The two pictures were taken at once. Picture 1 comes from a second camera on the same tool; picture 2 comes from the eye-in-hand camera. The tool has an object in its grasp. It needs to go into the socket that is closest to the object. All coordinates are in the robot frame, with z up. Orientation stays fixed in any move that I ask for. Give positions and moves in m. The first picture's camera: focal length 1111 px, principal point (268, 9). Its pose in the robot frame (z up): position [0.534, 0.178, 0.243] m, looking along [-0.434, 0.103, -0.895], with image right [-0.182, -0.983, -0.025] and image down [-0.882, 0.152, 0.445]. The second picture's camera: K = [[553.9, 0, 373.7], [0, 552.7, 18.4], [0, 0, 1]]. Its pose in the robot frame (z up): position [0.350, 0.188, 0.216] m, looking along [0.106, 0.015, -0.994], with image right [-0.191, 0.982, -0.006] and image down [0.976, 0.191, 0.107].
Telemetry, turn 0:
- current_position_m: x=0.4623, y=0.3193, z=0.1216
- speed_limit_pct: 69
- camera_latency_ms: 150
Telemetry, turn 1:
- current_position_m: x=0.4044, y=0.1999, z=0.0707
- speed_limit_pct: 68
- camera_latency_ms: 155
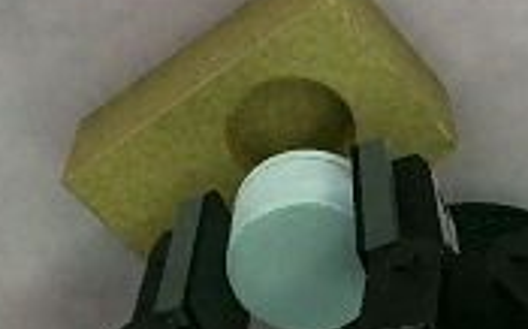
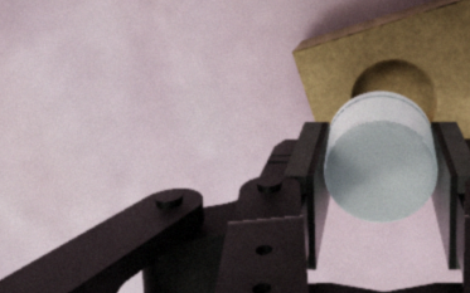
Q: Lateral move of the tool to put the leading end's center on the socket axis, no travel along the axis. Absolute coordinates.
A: x=0.4019, y=0.2043, z=0.0707

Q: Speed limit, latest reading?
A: 68%
